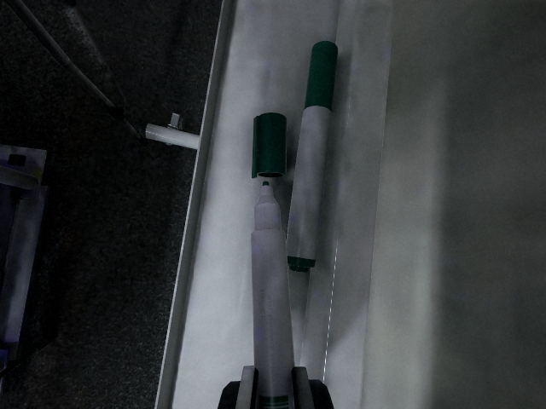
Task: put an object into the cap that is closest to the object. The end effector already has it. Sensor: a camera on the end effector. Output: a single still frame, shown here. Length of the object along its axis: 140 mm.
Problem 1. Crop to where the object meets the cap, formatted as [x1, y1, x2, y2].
[220, 150, 320, 250]
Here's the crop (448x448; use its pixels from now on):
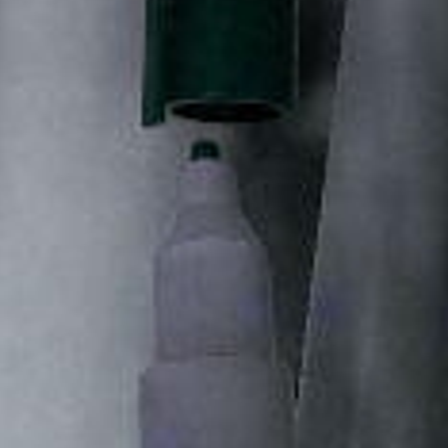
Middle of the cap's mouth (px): (226, 112)
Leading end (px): (204, 142)
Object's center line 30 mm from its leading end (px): (215, 376)
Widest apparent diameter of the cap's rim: 109 px
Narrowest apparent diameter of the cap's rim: 21 px
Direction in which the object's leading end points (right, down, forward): [-0.05, -0.91, 0.40]
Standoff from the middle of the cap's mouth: 4.7 mm
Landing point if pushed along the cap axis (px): (205, 104)
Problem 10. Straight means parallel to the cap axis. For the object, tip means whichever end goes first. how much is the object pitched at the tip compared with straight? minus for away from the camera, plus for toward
-19°
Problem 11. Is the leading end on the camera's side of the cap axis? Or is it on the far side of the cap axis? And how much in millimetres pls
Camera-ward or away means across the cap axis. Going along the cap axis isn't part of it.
Hard to tell from this view: probably between 9.0 mm to the camera's side and 2.0 mm to the far side. I'd look again from closer, or from another side.
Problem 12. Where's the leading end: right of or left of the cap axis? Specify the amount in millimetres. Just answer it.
Left, 2.7 mm
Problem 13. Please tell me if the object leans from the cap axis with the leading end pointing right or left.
Left
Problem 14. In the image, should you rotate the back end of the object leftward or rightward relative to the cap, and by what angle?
Leftward, 4°
